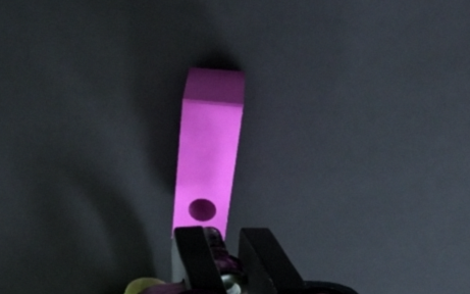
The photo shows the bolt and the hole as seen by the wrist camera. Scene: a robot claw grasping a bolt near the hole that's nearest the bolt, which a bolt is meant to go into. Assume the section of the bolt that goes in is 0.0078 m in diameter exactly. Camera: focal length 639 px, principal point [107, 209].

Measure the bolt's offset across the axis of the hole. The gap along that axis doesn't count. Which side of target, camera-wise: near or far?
Near.

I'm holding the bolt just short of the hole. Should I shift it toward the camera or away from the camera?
I should shift it away from the camera.

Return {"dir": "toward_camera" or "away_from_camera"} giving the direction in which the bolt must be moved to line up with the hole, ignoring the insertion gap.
{"dir": "away_from_camera"}

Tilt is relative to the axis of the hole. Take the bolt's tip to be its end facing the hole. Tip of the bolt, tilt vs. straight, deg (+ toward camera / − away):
-5°

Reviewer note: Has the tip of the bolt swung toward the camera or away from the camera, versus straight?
The tip has swung 5° away from the camera.

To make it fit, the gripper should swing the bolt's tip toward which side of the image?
Right

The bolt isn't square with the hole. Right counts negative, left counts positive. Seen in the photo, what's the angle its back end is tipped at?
-14°

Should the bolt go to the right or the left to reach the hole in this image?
The left

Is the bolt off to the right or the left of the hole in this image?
The right
